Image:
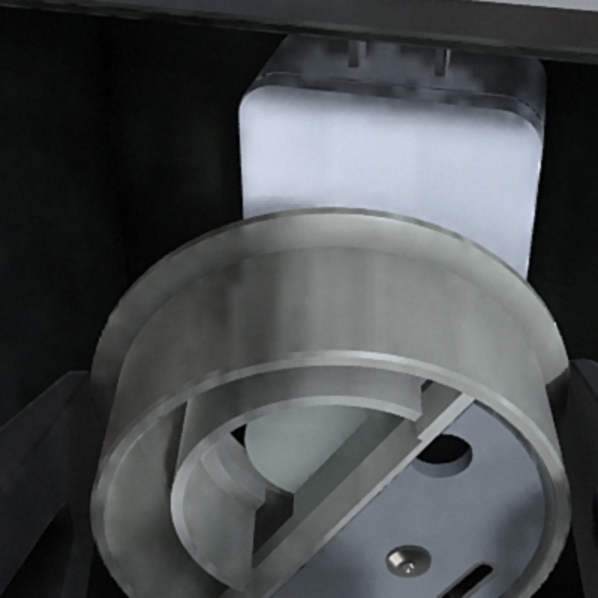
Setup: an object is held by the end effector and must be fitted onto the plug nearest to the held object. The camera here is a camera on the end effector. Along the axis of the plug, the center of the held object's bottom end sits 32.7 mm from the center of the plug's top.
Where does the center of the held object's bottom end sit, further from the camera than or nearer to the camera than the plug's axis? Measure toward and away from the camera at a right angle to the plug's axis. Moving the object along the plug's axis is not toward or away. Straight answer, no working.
nearer
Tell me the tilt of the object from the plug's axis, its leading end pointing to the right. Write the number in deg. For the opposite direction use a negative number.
-13.4
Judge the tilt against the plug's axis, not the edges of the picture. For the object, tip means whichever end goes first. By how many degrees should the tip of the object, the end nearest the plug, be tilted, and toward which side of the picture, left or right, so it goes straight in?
13.4° to the right
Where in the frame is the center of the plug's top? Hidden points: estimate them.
(380, 254)
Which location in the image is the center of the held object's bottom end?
(331, 395)
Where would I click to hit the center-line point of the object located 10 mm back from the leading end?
(331, 462)
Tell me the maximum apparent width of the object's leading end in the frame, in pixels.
472 px
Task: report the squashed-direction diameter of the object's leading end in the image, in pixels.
344 px
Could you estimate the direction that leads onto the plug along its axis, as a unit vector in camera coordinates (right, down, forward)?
[0.22, -0.44, 0.87]
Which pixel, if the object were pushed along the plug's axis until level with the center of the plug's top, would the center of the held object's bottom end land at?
(380, 242)
